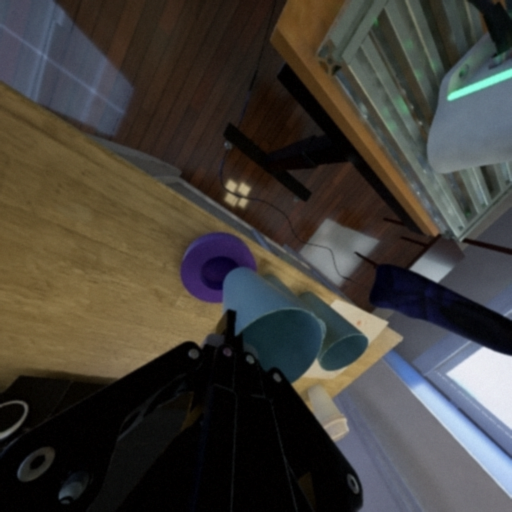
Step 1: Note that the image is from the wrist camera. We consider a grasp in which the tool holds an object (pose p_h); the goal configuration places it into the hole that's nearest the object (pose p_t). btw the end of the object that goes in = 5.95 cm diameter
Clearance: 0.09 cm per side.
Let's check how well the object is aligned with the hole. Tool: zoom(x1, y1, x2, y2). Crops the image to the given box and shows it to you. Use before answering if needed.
zoom(100, 210, 310, 420)
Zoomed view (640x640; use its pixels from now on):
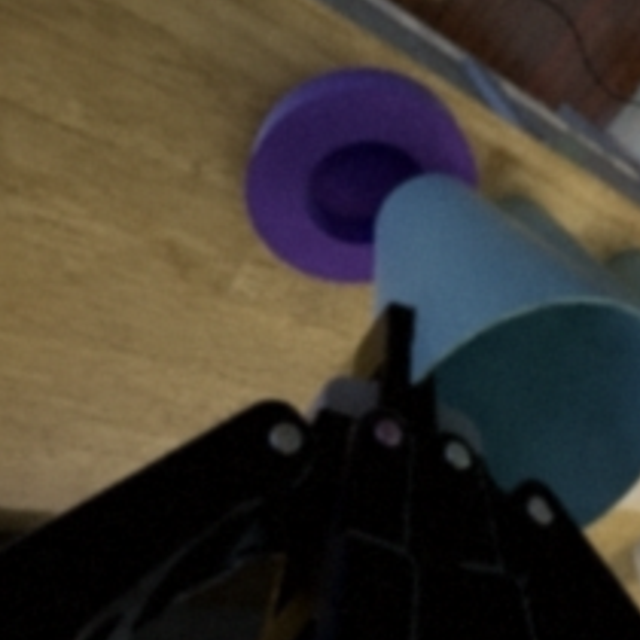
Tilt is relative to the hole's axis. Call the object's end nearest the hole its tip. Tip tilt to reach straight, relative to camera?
7° toward the camera.
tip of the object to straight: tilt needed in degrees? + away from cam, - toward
-7°
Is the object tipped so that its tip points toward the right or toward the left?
Its tip points toward the left.
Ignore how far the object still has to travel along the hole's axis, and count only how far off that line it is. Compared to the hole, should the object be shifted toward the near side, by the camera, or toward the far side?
Toward the near side, 10 mm.
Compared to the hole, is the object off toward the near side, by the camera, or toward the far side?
Toward the far side, 10 mm.
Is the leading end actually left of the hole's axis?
No
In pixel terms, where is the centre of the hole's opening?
[367, 195]
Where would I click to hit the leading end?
[429, 223]
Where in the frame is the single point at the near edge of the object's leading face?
[421, 175]
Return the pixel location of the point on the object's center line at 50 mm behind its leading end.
[457, 279]
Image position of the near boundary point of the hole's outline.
[356, 142]
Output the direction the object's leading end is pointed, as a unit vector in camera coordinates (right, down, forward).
[-0.31, -0.30, 0.90]
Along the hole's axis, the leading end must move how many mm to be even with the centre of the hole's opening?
Hard to tell from this far: roughly 13 to 40 mm. A closer look would help.
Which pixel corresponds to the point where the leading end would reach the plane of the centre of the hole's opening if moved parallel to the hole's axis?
[423, 201]
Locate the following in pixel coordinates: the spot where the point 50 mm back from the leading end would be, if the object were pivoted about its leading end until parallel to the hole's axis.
[448, 294]
